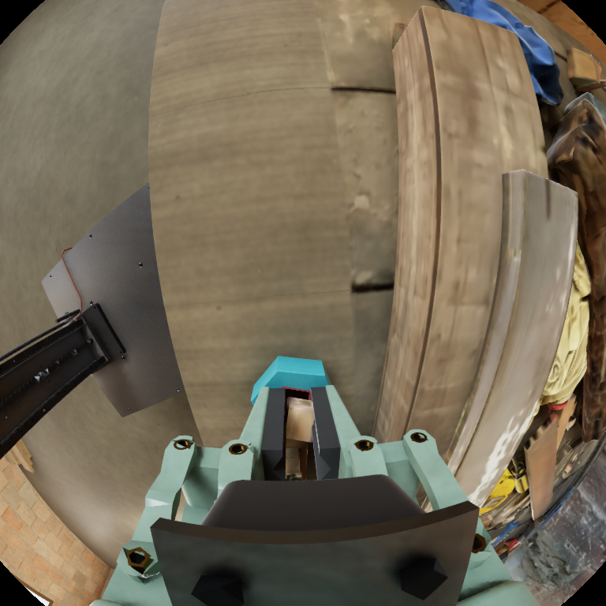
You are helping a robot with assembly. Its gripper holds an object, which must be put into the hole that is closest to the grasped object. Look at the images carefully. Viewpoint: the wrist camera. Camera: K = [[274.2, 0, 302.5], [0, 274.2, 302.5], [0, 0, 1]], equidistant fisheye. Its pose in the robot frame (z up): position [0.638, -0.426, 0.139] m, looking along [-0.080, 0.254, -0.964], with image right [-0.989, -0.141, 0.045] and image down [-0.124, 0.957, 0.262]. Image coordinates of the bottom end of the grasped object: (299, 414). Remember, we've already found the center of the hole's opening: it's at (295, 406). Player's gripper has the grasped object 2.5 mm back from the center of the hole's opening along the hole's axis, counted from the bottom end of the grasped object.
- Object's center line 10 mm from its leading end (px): (299, 423)
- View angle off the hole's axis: 37 deg
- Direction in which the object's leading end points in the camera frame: [-0.04, -0.05, 1.00]
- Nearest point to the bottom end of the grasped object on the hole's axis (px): (296, 409)
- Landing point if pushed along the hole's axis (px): (299, 411)

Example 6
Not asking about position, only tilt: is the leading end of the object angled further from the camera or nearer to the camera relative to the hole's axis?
Further

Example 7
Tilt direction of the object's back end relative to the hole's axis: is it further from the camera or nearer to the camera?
Nearer

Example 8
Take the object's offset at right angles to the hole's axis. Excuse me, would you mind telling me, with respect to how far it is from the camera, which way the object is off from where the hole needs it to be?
Too far from the camera

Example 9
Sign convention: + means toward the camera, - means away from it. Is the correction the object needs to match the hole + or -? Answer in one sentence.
The correction is +.

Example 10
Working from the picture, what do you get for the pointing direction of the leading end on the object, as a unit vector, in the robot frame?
[-0.04, 0.21, -0.98]

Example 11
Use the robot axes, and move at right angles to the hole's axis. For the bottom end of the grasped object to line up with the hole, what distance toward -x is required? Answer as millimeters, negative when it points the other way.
-2

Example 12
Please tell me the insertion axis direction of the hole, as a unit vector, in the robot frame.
[0.00, 0.00, -1.00]
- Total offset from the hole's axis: 4 mm
